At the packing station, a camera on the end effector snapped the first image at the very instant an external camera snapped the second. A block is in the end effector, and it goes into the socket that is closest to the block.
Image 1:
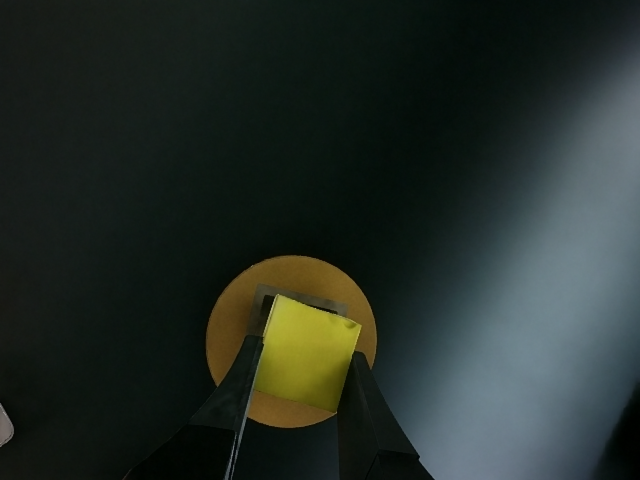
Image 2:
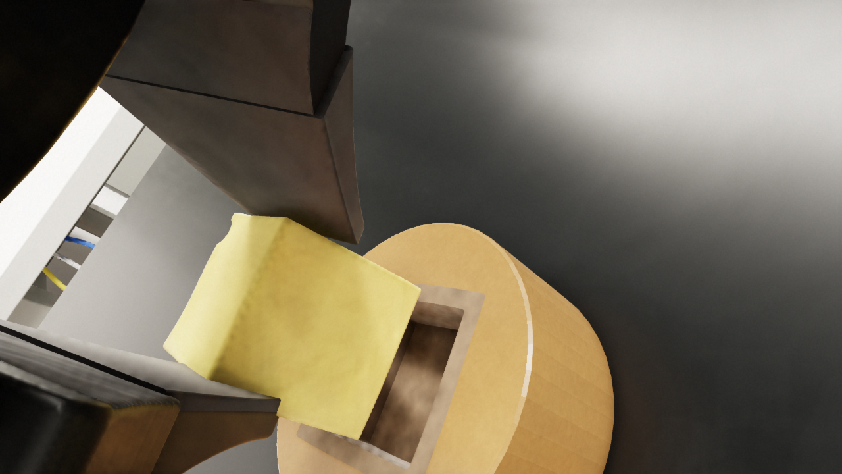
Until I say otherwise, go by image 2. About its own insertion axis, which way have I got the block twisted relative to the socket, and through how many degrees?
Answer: Clockwise, through 5 degrees.
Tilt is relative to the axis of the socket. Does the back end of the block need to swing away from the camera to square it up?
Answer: No
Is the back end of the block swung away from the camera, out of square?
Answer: Yes
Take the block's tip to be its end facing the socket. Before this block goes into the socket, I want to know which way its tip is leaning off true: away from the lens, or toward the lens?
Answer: Toward the lens
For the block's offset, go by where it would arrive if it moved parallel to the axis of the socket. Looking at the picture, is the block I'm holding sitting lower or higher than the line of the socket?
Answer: higher
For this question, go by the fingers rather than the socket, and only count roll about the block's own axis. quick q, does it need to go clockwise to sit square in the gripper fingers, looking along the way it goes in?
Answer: no
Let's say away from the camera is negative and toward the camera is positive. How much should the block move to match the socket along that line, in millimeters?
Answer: +1 mm
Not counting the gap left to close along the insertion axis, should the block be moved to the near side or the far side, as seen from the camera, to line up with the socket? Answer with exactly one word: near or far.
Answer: near
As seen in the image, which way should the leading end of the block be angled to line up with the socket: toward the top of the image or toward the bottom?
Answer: bottom
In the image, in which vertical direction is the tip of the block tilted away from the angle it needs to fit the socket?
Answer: Up
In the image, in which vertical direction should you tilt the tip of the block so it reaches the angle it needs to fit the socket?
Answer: Down
